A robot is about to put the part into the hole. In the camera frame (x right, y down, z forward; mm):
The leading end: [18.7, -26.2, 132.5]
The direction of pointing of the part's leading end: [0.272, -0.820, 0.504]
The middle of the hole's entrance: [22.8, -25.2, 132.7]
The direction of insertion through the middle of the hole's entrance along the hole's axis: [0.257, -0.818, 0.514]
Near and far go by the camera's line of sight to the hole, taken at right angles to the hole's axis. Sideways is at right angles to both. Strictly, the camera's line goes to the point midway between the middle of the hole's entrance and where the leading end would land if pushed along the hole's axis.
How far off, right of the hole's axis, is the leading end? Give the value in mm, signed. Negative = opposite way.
-4

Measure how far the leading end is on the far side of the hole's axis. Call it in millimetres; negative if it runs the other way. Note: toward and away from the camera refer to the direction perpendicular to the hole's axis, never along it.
-1

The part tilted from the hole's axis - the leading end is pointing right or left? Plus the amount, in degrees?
right, 1 degree

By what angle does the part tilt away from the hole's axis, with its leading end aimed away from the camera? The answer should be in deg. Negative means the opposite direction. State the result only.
-1
